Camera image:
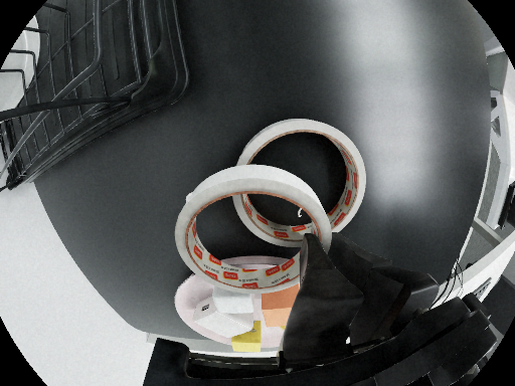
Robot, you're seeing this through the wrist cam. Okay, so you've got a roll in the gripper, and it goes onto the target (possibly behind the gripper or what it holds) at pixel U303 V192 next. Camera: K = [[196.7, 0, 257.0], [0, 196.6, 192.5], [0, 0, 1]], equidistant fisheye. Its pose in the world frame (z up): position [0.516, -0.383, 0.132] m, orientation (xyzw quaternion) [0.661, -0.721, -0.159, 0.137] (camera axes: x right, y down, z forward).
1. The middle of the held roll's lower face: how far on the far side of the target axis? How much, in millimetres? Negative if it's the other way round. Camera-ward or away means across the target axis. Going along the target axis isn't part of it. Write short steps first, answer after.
Leading end at x=253, y=232, target at x=303, y=192
Gap along the axis ≈ 9.2 mm
Pushed straight on, it lands at x=253, y=224
Its miss has a component of 23.7 px away from the camera
Scale that way ≈ 1.32 px/mm
Offset = 23.7 / 1.32 = 18.0 mm
=> +18.0
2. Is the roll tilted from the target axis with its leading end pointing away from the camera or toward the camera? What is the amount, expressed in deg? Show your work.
If it were straight, the roll would be seen about 36° from end-on
It's seen about 40° from end-on
Its back end leans 40 - 36 = 4° away from the camera, so its leading end points toward the camera
=> 4° toward
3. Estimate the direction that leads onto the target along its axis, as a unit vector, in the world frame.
[0.00, 0.00, -1.00]
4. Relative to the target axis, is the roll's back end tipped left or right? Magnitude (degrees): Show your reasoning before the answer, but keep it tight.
Leading end at x=253, y=232
20 mm back along its center line: x=253, y=254
If it were straight, that would be at x=252, y=252
The difference has a component of 0.2 px right
At about 1.75 px/mm, that's 0.2 / 1.75 = 0.1 mm
Its back end leans asin(0.1 / 20) = 0° that way
=> 0°
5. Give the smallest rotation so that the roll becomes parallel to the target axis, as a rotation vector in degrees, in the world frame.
[-1, 4, 0]
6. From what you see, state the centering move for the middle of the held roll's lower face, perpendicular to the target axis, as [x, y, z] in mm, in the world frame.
[21.2, -33.6, 0.0]
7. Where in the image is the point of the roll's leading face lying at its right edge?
x=323, y=220
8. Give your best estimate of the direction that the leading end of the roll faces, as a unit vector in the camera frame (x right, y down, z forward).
[-0.01, -0.47, 0.88]
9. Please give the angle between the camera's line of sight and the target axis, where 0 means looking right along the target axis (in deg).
27
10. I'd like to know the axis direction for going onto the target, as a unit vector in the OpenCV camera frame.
[0.01, -0.41, 0.91]
